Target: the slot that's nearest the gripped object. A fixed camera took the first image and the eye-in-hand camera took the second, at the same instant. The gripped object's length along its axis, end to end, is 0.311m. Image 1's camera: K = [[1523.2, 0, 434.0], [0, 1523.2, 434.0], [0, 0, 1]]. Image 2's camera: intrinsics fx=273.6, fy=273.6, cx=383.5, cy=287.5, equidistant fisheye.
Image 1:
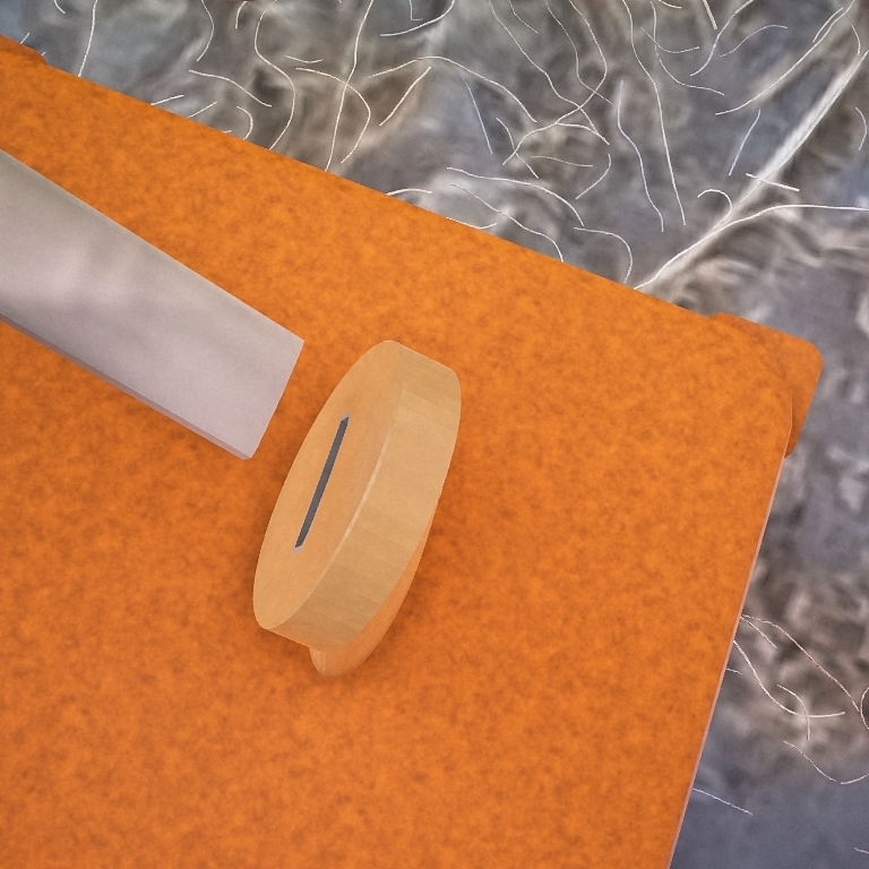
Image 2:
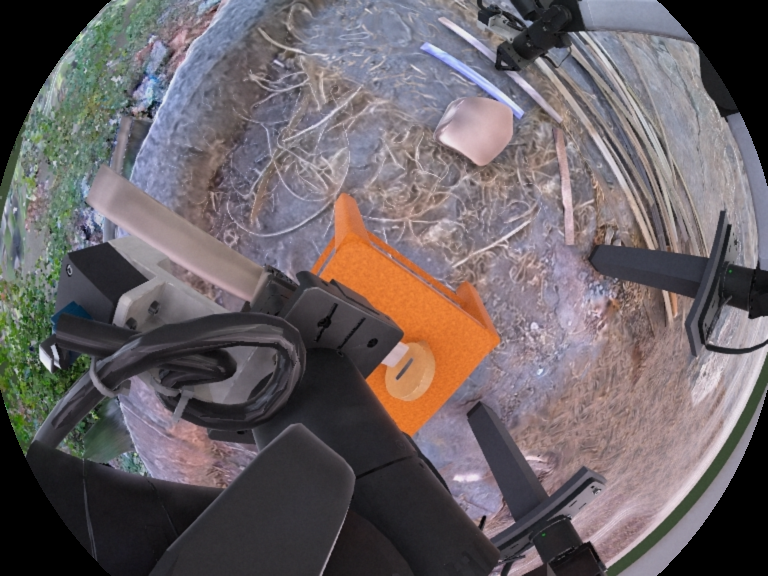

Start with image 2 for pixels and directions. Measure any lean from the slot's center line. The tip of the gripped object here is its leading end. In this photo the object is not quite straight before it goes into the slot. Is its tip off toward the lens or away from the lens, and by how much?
Away from the lens, 9°
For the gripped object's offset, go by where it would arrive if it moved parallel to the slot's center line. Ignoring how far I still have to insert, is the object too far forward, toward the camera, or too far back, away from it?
It's too far forward.
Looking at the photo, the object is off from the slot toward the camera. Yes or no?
Yes
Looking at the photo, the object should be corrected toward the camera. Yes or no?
No
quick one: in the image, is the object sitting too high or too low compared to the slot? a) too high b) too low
a
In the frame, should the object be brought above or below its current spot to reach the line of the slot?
Below
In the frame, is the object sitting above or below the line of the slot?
Above
